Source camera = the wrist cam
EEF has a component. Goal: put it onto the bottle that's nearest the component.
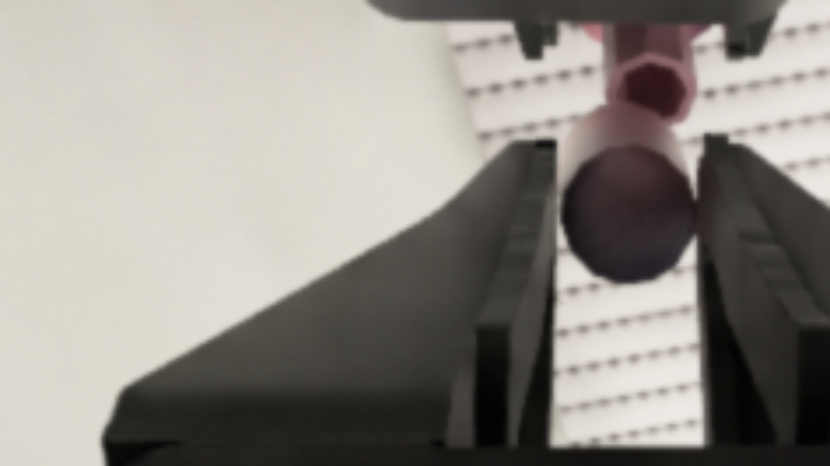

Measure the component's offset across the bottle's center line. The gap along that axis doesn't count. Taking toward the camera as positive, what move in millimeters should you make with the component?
1.9 mm
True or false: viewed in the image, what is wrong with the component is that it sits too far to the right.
False
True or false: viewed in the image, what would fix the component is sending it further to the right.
True
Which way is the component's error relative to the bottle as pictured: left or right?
Left
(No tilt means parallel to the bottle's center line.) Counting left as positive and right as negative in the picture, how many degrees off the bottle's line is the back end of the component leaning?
-2°
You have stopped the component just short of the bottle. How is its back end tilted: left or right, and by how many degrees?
Right, 2°
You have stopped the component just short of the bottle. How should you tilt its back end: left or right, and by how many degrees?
Left, 2°
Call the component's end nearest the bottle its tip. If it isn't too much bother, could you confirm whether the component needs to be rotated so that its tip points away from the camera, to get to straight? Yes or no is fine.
No
